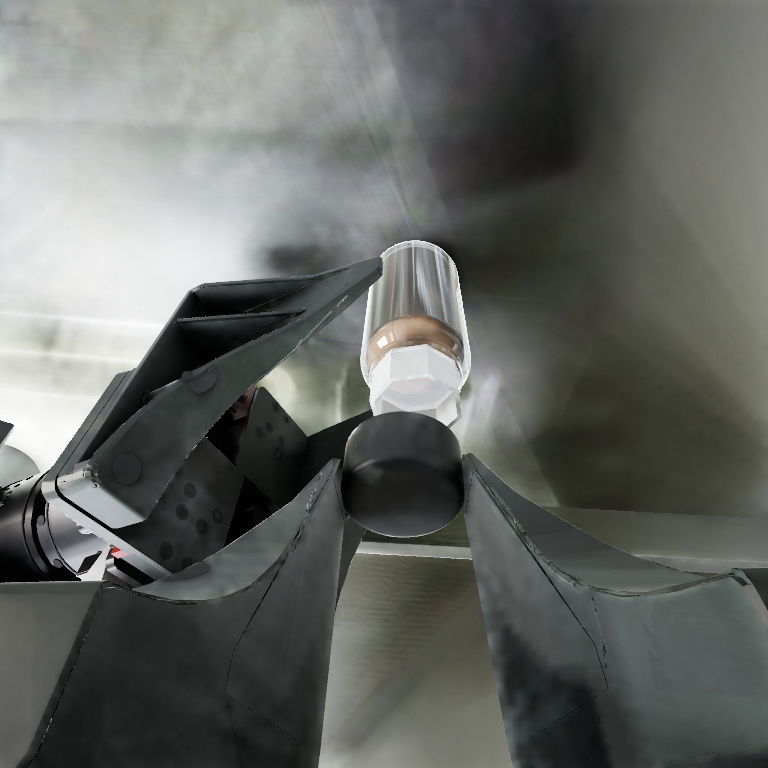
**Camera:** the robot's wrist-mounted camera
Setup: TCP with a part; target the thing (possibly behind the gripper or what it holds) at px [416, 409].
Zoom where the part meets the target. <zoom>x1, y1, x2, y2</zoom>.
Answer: <zoom>250, 330, 500, 580</zoom>
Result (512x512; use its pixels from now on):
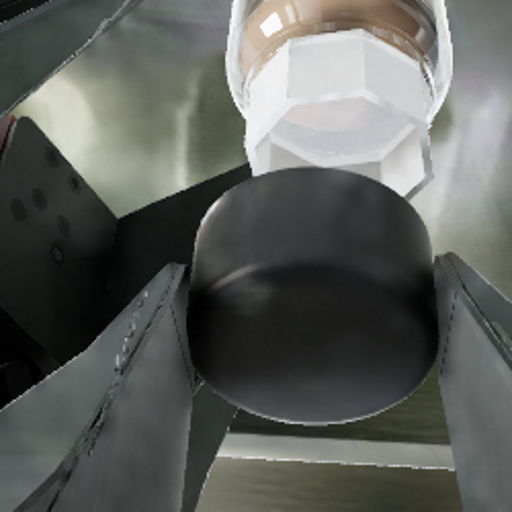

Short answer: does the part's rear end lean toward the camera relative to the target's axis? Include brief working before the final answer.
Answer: Leading end at (312, 253)
10 mm back along its center line: (311, 302)
If it were straight, that would be at (312, 305)
The difference has a component of 2.4 px toward the camera
At about 4.25 px/mm, that's 2.4 / 4.25 = 0.6 mm
Its rear end leans asin(0.6 / 10) = 3° that way, so its leading end points away from the camera
Final answer: yes

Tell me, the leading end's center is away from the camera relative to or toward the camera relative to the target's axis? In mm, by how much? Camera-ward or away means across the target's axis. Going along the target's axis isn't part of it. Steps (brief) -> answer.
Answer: Leading end at (312, 253), target at (340, 163)
Gap along the axis ≈ 13.4 mm
Pushed straight on, it lands at (313, 192)
Its miss has a component of 29.1 px away from the camera
Scale that way ≈ 4.35 px/mm
Offset = 29.1 / 4.35 = 6.7 mm
Final answer: away, 6.7 mm
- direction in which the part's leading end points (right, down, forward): [0.05, -0.61, 0.79]
